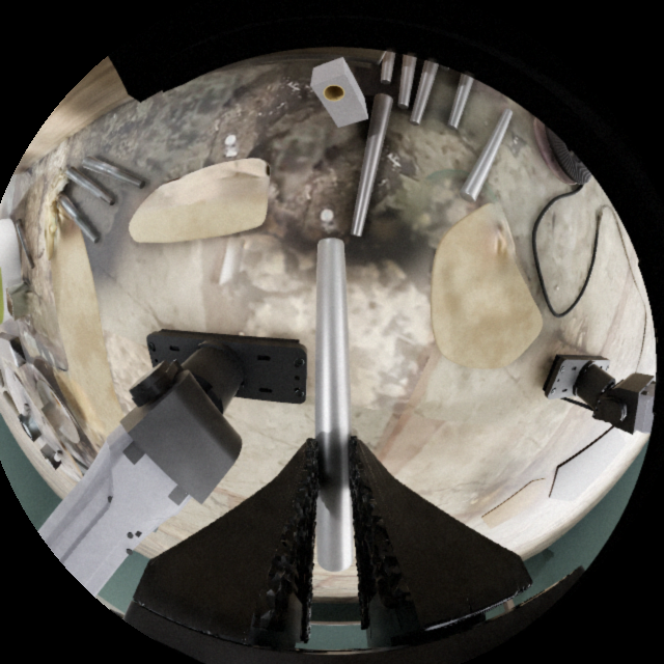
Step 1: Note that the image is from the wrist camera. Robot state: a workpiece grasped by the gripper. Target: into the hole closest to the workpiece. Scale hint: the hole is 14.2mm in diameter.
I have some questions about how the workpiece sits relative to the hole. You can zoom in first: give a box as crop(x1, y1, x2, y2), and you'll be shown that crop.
crop(170, 0, 550, 380)
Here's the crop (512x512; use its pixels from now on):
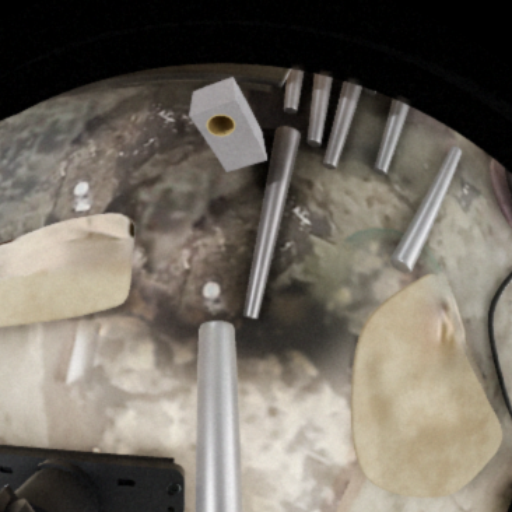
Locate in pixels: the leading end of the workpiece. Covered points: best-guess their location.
(216, 326)
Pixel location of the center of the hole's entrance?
(220, 125)
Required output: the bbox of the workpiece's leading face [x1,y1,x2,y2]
[198, 319, 234, 332]
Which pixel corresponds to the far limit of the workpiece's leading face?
(216, 332)
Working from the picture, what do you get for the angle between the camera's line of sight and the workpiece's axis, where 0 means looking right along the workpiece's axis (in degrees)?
66.8
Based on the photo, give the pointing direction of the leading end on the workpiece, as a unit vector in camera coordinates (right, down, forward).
[-0.01, -1.00, 0.04]
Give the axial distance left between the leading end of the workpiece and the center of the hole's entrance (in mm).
142
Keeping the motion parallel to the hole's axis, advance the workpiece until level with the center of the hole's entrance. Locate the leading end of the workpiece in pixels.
(217, 112)
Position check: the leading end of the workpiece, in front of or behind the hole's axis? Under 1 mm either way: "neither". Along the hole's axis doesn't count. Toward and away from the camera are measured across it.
in front
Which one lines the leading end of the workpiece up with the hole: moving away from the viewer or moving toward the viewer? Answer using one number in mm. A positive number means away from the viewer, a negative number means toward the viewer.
9
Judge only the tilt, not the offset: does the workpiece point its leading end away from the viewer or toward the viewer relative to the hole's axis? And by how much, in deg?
4.9° toward
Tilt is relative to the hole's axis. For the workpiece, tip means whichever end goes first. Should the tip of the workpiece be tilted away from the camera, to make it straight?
Yes
